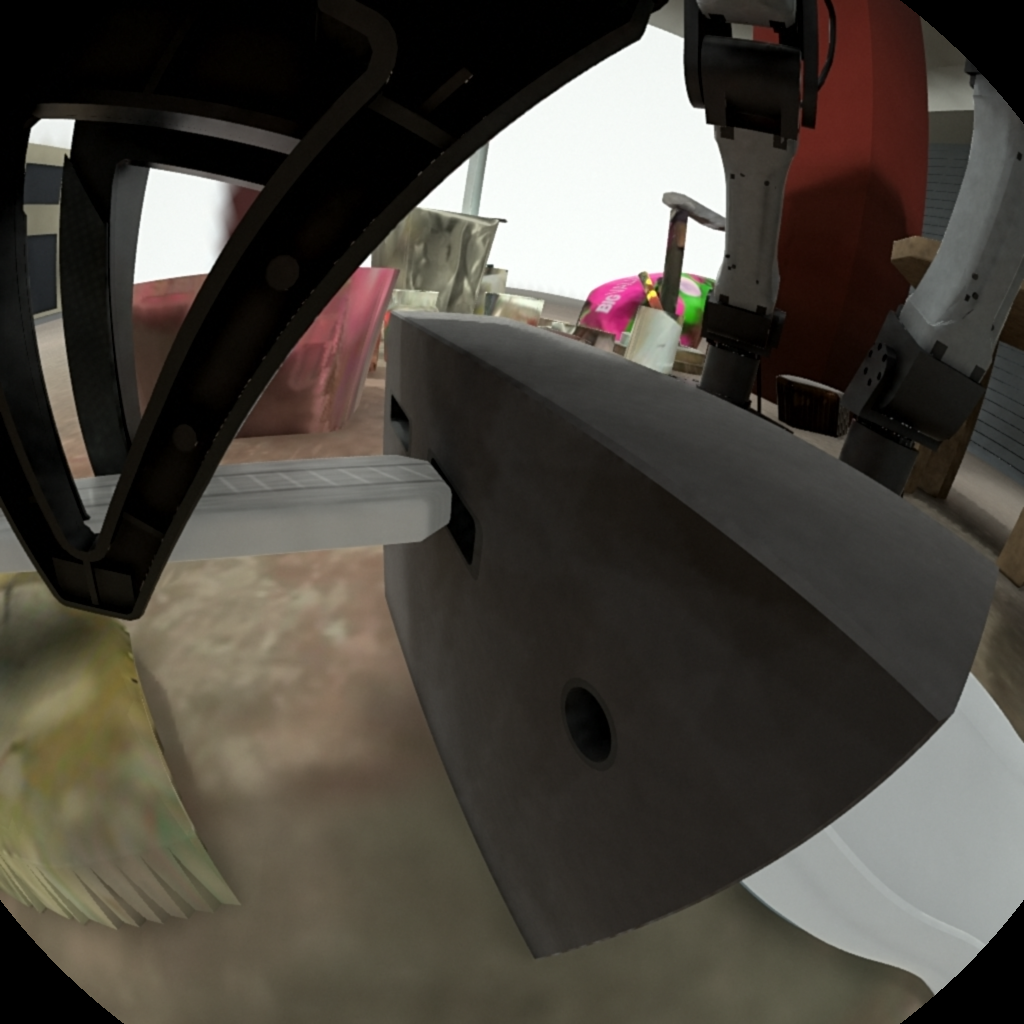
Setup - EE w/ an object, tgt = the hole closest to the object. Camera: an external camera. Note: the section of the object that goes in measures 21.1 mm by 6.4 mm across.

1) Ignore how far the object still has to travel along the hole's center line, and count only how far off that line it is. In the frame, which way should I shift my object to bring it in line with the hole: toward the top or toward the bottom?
bottom
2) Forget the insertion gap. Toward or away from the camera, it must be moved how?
Toward the camera
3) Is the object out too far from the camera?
Yes
